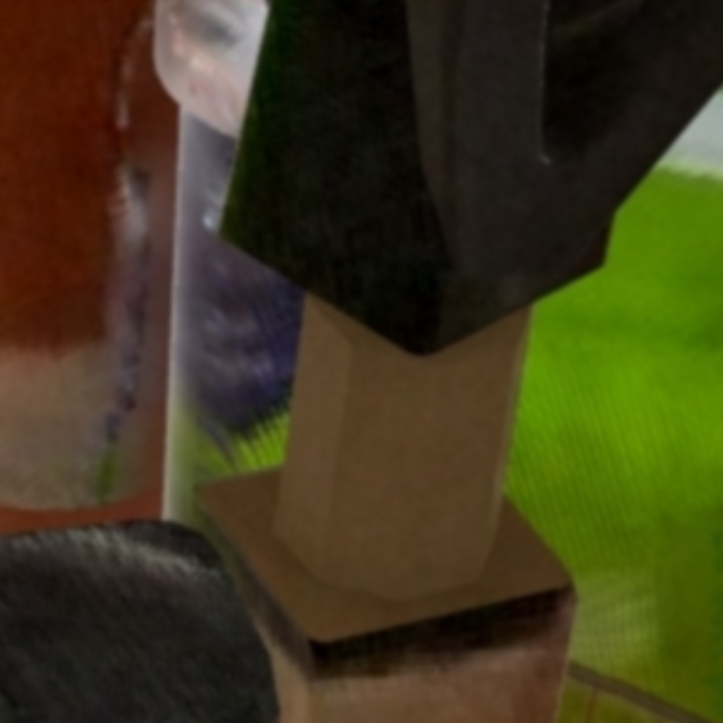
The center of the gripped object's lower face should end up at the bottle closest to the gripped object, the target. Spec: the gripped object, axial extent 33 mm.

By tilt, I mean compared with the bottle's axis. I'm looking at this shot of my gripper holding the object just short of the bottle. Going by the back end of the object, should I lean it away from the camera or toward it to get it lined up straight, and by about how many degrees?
Toward the camera, 3°
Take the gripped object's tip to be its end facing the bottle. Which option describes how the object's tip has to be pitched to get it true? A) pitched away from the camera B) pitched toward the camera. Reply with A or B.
A
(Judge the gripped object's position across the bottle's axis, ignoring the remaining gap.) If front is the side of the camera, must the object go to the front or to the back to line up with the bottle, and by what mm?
To the front, 1 mm.
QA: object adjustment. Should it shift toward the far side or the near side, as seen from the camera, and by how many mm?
Near side, 1 mm
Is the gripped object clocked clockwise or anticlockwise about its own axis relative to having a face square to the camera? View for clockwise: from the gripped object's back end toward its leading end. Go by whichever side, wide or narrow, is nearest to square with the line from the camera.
Clockwise
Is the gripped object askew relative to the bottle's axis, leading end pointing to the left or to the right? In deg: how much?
Left, 3°
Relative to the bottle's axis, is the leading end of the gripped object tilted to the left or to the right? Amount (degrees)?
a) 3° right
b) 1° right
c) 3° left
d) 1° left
c
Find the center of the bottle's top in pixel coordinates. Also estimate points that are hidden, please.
(421, 297)
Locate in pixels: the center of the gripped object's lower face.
(412, 246)
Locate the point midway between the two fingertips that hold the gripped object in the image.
(424, 188)
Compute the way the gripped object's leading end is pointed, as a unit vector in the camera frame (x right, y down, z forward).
[-0.19, 0.78, 0.59]
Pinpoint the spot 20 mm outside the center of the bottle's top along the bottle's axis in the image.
(446, 130)
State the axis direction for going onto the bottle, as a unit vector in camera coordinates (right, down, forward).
[-0.13, 0.76, 0.63]
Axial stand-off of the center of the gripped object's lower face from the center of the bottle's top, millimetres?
5 mm
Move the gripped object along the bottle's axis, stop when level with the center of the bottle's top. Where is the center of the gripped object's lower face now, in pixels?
(406, 290)
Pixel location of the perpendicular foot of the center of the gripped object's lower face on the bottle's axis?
(427, 253)
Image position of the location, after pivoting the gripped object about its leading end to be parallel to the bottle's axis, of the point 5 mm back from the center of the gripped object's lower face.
(419, 205)
